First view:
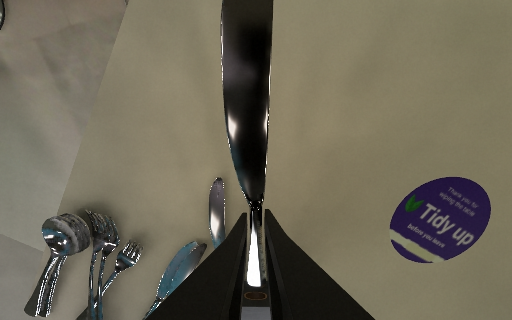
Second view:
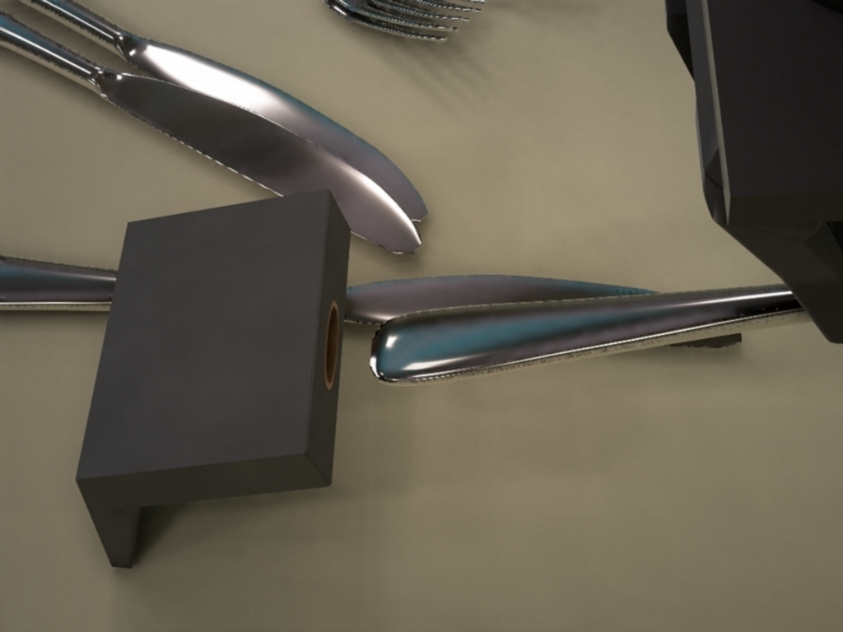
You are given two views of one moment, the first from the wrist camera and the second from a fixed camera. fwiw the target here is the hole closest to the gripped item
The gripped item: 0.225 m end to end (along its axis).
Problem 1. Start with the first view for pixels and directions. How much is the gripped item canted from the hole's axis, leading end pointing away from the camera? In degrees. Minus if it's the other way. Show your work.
If it were straight, the gripped item would be seen about 20° from end-on
It's seen about 20° from end-on
Its back end leans 20 - 20 = 0°
Final answer: 0
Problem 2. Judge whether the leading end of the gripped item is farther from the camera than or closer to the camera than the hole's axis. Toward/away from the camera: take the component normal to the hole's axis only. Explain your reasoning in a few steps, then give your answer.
The first view: leading end at (256, 287), hole at (255, 295)
The second view: leading end at (372, 353), hole at (331, 344)
Let g be the gap along the axis, d the offset away from the first view's camera, and s the offset to the right in the first view
s ≈ 0.9 mm
In the first view it looks 6.6 mm out along the axis: 0.31 g + 0.95 d - 0.01 s = 6.6
In the second view it looks 8.3 mm out along the axis: 0.95 g + 0.27 d - 0.16 s = 8.3
Solving: g = 7.6 mm, d = 4.5 mm
Final answer: farther
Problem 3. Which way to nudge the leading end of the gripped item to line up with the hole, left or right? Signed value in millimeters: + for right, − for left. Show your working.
Leading end at (256, 287), hole at (255, 295)
Gap along the axis ≈ 7.6 mm
Pushed straight in, it lands at (256, 290)
Its miss has a component of 0.9 px right
Scale that way ≈ 1.0 px/mm
Offset = 0.9 / 1.0 = 0.9 mm
Final answer: -0.9
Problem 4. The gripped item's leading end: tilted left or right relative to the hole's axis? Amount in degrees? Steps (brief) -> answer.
Leading end at (256, 287)
50 mm back along its center line: (255, 260)
If it were straight, that would be at (255, 260)
The difference has a component of 0.8 px right
At about 1.22 px/mm, that's 0.8 / 1.22 = 0.7 mm
Its back end leans asin(0.7 / 50) = 1° that way, so its leading end points left
Final answer: left, 1°
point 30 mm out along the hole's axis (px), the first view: (255, 282)
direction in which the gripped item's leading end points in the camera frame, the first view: [0.00, 0.85, 0.53]
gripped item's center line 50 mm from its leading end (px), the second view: (603, 325)
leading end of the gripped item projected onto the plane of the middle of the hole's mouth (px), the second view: (338, 357)
